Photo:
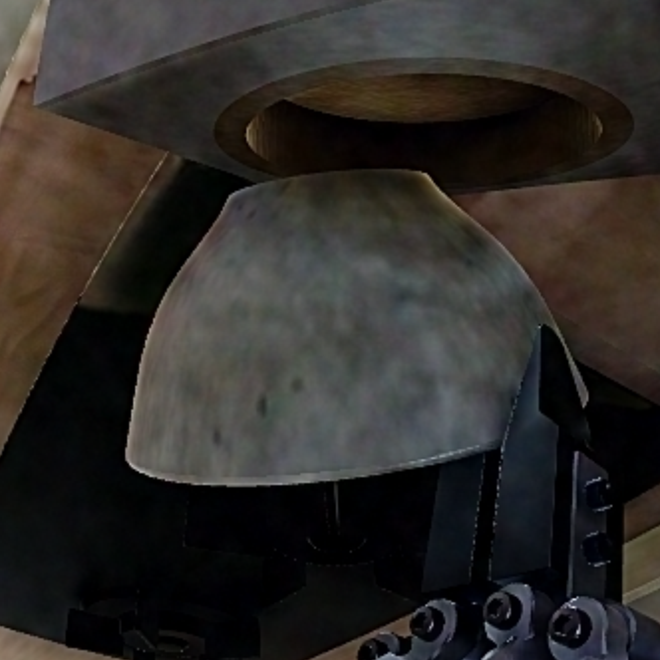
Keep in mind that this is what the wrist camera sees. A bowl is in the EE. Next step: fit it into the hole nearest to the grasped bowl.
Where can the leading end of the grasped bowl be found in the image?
(328, 188)

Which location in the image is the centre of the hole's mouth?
(423, 141)

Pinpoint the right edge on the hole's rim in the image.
(594, 144)

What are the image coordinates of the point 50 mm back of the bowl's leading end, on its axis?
(352, 394)

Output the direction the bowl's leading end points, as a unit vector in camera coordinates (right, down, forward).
[-0.12, -0.99, -0.03]

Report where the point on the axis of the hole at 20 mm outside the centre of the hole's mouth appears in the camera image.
(425, 220)

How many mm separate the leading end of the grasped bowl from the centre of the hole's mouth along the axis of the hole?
12.1 mm

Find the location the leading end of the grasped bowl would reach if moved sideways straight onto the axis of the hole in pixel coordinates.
(424, 188)

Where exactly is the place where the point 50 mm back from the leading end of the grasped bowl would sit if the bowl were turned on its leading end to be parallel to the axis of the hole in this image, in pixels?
(331, 397)

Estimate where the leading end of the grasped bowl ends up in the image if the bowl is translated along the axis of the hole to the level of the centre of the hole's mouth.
(329, 141)

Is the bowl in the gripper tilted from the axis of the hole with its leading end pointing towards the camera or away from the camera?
Towards

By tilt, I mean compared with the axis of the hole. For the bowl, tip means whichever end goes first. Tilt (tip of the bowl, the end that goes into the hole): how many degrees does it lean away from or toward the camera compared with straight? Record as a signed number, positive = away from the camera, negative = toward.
-6°

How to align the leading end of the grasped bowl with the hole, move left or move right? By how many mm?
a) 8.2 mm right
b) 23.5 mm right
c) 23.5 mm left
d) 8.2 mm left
b

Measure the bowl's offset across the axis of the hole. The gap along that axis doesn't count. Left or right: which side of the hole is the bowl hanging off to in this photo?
left

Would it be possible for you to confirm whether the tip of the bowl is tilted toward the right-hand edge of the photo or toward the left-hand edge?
It is tilted toward the left-hand edge.
